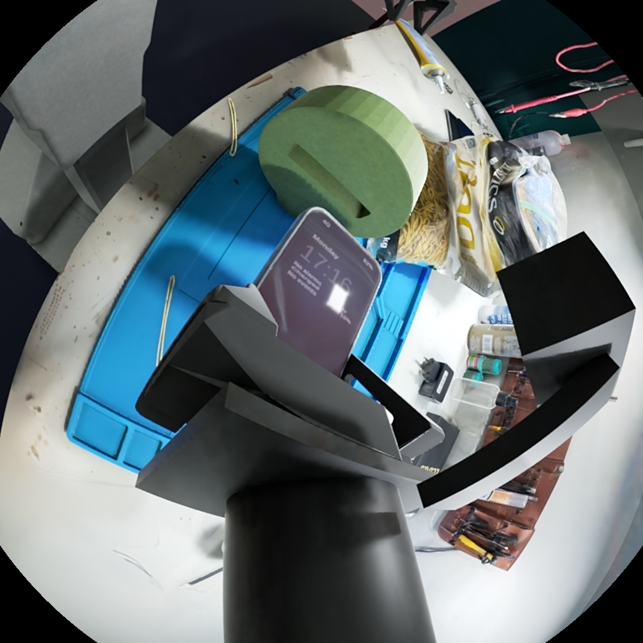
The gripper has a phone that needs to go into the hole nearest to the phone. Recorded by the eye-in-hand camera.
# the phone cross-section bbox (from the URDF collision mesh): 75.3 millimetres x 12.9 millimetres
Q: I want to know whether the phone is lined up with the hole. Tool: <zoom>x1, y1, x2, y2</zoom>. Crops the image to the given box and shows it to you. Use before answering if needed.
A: <zoom>210, 80, 500, 370</zoom>
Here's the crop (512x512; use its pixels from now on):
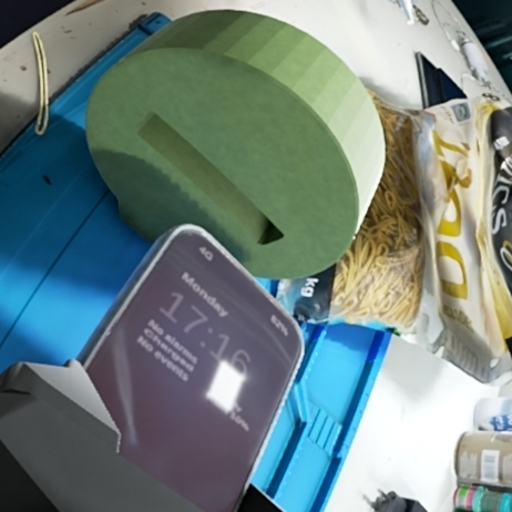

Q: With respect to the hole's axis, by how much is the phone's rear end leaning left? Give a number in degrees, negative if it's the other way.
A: -0.4

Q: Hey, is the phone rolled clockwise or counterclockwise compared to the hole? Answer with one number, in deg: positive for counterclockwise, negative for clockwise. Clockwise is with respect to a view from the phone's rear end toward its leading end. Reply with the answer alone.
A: +0.4

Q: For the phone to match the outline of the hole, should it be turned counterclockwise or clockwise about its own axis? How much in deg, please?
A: 0.4° clockwise

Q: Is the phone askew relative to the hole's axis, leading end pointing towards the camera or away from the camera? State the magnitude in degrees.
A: 7.3° away

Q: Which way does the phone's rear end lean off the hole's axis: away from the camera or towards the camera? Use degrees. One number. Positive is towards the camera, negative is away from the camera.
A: +7.3

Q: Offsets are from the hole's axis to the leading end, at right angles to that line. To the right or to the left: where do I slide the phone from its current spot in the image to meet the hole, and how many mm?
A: To the left, 34 mm

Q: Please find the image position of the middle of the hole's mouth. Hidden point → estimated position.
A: (210, 181)

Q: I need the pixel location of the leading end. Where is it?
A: (245, 280)

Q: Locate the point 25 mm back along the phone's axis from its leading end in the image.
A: (220, 326)

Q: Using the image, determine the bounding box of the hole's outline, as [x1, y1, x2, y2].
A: [131, 109, 286, 246]

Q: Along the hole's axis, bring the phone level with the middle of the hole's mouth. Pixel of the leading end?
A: (277, 224)
